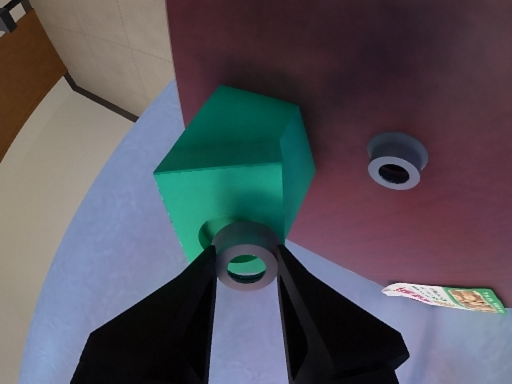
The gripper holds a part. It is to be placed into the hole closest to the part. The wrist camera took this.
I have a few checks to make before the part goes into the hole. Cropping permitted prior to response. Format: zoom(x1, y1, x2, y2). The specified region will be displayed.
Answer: zoom(180, 140, 380, 340)
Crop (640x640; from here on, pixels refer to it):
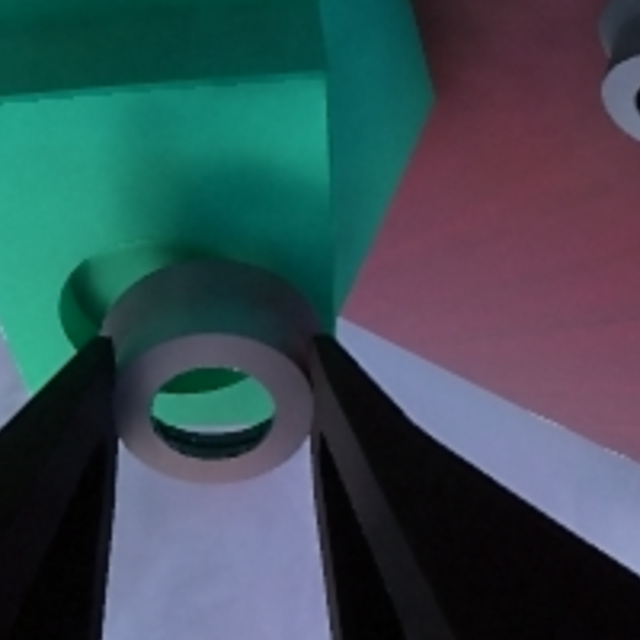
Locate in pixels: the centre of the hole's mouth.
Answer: [168, 325]
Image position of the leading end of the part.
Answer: [212, 356]
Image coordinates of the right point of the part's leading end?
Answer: [324, 364]
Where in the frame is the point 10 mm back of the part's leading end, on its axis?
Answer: [212, 394]
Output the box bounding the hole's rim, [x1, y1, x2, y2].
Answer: [58, 239, 281, 394]
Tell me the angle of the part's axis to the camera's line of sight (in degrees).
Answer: 37
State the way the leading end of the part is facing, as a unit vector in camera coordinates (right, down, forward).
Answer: [-0.03, -0.38, 0.92]
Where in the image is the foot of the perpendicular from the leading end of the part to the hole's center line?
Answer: [165, 352]
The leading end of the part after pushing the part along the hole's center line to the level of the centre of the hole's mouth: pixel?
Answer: [214, 329]
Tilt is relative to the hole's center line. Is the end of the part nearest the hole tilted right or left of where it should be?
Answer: left
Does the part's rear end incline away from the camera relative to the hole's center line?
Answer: no
